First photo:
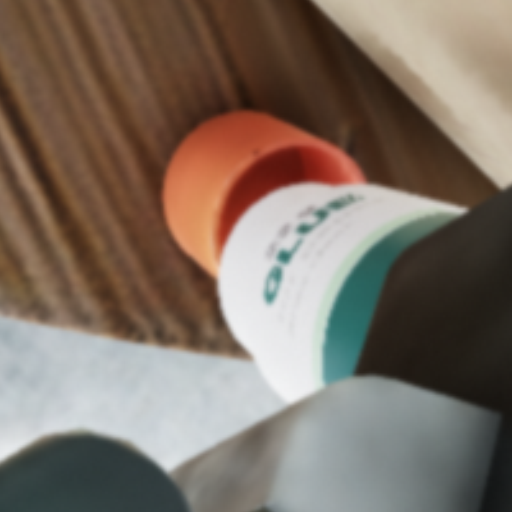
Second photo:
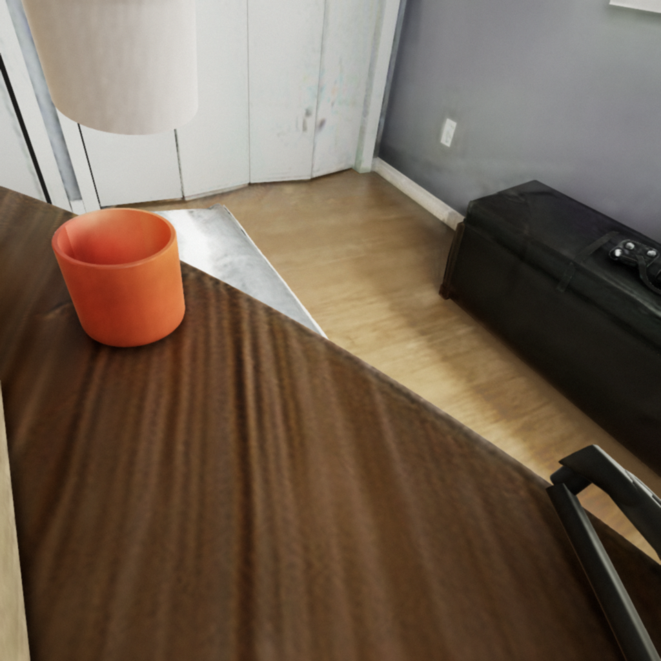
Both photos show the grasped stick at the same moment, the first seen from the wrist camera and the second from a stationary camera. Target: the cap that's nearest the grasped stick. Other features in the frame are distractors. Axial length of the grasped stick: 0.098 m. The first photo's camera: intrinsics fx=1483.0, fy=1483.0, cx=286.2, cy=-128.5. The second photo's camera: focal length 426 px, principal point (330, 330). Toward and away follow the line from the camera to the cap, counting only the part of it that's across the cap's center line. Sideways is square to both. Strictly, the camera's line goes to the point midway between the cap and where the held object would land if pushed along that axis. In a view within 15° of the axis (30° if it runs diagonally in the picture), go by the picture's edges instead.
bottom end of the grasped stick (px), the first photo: (309, 277)
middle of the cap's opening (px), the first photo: (294, 226)
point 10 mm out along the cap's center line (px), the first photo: (321, 243)
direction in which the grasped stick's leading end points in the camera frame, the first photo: [-0.26, 0.12, 0.96]
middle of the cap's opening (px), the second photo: (116, 234)
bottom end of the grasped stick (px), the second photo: (128, 97)
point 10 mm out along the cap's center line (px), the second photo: (107, 194)
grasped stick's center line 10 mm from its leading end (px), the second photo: (117, 32)
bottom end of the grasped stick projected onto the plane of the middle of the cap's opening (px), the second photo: (154, 252)
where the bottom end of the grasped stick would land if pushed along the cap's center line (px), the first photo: (223, 215)

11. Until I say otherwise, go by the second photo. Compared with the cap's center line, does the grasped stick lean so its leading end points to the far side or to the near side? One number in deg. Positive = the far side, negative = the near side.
11

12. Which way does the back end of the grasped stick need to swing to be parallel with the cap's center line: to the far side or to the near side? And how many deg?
11° to the far side

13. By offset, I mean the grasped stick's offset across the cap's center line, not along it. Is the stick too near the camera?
Yes

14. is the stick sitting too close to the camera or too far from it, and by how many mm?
too close to the camera, 9 mm

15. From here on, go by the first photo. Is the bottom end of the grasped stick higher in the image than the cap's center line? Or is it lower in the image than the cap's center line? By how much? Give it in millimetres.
3 mm higher

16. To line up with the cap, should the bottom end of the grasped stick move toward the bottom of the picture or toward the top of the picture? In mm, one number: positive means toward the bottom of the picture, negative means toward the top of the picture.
3
